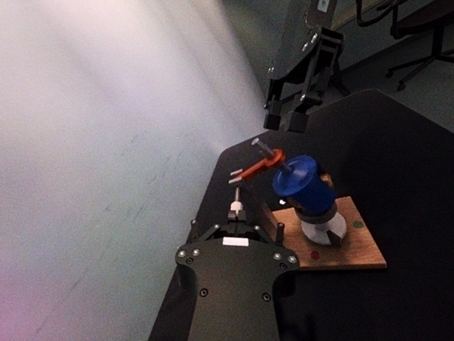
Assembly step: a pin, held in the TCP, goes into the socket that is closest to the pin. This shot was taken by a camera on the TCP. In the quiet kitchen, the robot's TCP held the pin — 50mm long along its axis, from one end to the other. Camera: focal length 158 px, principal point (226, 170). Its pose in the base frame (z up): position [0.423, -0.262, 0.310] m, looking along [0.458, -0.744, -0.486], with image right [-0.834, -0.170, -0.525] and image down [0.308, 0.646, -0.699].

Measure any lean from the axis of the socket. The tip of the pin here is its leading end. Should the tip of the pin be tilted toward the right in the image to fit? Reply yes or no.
yes

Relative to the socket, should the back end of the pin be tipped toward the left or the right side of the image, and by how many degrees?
Toward the left side, 4.1 degrees

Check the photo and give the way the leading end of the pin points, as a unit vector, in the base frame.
[0.08, -1.00, 0.01]

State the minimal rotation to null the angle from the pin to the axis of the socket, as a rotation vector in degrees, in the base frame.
[0, 0, -5]

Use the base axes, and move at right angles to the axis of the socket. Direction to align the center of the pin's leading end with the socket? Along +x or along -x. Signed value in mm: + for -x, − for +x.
2.3

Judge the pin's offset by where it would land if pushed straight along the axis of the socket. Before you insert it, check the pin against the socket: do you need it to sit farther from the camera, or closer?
Closer

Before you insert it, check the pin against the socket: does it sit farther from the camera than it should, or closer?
Farther

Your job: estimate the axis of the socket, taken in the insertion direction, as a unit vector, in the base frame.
[0.00, -1.00, 0.00]
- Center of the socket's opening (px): (238, 186)
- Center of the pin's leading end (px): (237, 188)
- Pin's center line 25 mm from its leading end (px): (237, 202)
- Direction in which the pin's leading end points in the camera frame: [0.10, -0.62, 0.78]
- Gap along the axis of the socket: 1.3 mm
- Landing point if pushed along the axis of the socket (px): (237, 188)
